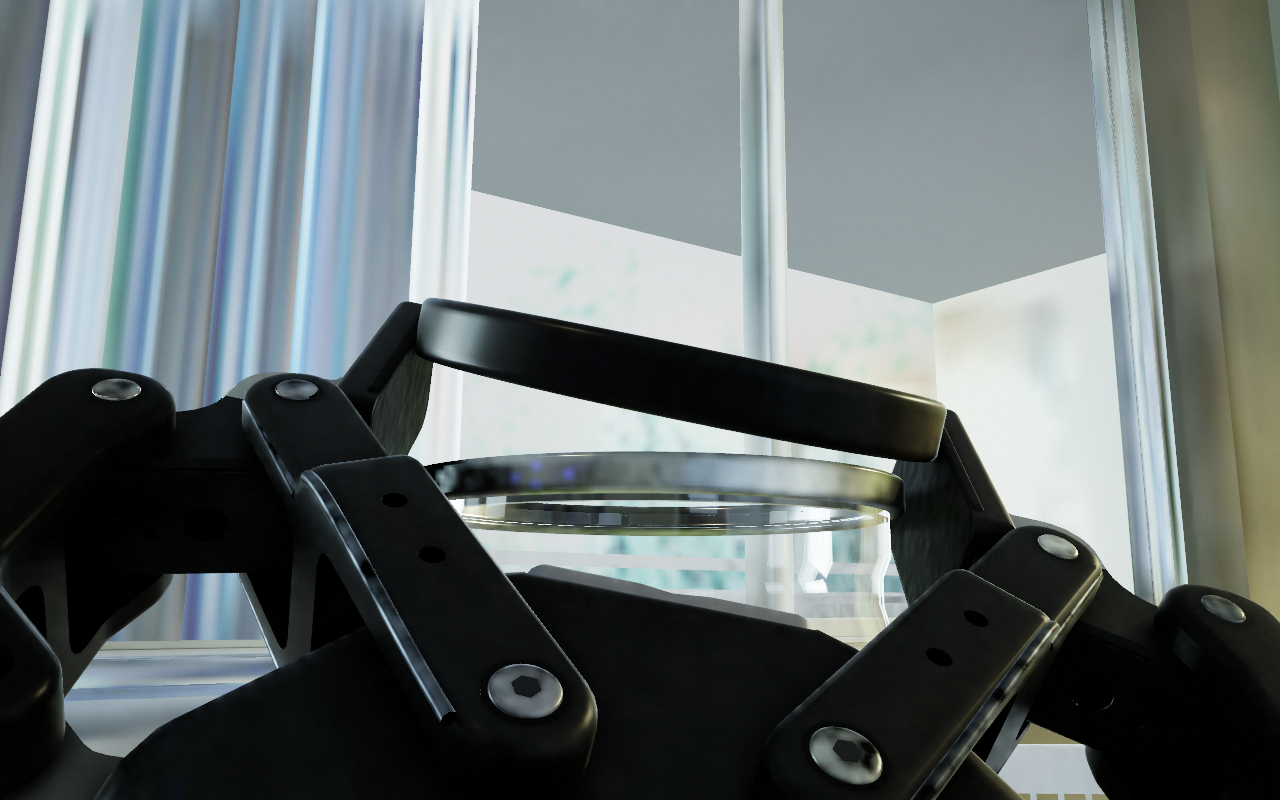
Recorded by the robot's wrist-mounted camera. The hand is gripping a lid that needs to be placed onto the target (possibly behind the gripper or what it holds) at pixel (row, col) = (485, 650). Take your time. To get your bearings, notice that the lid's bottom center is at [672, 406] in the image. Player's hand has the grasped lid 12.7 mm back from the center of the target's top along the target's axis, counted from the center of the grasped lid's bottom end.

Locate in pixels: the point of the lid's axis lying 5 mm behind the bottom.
[678, 375]
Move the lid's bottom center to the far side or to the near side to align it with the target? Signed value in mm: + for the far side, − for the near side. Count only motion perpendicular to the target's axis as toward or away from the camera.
-2
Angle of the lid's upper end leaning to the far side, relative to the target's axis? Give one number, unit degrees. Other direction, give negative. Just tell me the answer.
-13
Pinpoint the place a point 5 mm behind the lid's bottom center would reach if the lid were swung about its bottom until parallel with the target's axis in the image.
[672, 375]
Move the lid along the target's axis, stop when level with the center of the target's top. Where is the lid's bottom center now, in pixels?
[671, 486]
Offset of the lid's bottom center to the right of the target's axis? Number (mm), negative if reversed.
3
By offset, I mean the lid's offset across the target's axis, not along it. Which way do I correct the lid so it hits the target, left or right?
left
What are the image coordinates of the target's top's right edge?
[899, 487]
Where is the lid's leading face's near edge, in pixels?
[660, 417]
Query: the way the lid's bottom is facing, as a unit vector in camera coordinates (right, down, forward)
[-0.20, 0.98, 0.04]
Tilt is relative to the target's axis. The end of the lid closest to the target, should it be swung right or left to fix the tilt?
It should be swung right.
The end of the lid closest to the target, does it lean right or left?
It leans left.
